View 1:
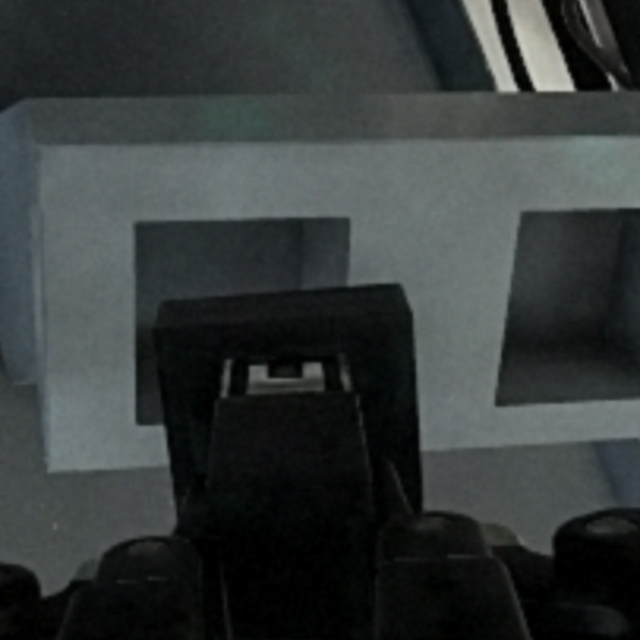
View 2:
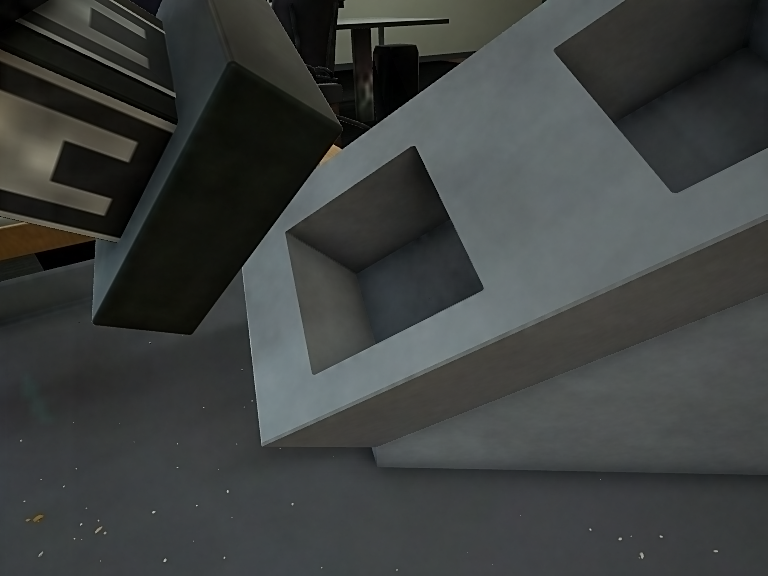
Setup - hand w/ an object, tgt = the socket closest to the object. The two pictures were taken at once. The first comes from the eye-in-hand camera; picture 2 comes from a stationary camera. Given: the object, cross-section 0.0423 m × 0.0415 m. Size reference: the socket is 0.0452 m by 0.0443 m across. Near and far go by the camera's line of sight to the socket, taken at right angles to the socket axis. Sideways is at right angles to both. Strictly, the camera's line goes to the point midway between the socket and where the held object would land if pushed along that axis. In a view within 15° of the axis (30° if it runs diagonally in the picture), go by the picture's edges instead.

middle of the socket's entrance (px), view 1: (242, 323)
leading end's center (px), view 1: (291, 401)
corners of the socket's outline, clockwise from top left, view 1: (133, 222), (356, 215), (339, 415), (134, 426)
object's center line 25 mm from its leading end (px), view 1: (291, 469)
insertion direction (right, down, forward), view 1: [-0.15, -0.42, 0.90]
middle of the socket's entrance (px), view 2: (366, 255)
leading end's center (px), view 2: (234, 162)
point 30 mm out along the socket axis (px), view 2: (277, 194)
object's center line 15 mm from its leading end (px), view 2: (133, 120)
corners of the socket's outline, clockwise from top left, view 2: (284, 232), (417, 141), (483, 290), (311, 376)
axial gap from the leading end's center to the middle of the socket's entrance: 40 mm
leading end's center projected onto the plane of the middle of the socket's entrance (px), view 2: (366, 253)
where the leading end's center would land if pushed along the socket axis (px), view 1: (244, 322)

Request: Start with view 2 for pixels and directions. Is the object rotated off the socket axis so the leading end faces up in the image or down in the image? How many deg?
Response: 12° up

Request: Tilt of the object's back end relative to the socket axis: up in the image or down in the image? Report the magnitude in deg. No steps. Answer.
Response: 12° down

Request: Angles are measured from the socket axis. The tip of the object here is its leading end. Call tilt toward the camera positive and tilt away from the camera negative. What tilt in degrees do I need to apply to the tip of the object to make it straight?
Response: -7°

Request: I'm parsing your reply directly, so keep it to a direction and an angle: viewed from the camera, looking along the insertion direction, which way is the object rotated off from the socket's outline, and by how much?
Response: counterclockwise 7°

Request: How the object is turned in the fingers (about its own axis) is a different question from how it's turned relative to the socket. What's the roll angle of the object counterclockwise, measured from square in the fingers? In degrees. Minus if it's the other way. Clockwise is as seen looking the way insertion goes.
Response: -1
